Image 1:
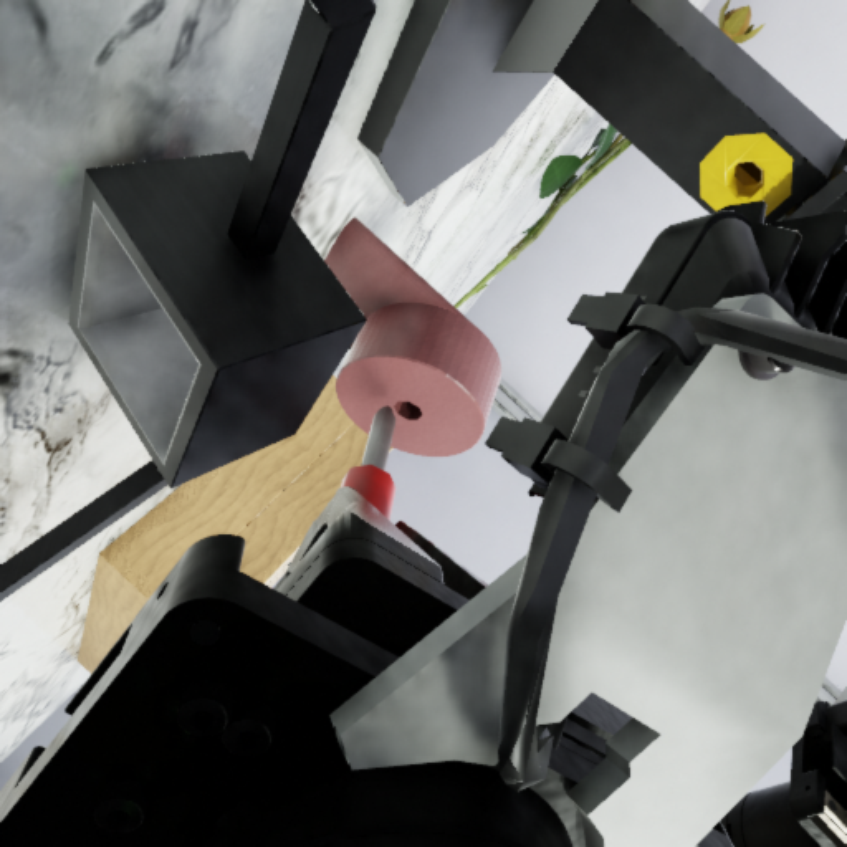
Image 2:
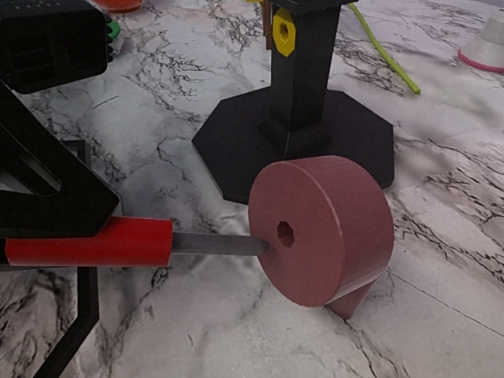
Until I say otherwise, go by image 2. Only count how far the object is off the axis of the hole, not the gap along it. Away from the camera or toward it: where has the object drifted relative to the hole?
Away from it

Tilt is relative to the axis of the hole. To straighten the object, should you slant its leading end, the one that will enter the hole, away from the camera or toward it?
away

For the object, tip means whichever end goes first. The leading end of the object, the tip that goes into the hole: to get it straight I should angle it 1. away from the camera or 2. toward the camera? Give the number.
1

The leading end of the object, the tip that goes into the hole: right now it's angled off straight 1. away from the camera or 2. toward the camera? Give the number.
2

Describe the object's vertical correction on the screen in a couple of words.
Move it up

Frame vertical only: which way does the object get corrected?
Toward the top

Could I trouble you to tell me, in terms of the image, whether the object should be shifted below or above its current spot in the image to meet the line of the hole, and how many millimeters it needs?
Above, 2.4 mm

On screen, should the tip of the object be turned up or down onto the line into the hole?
up
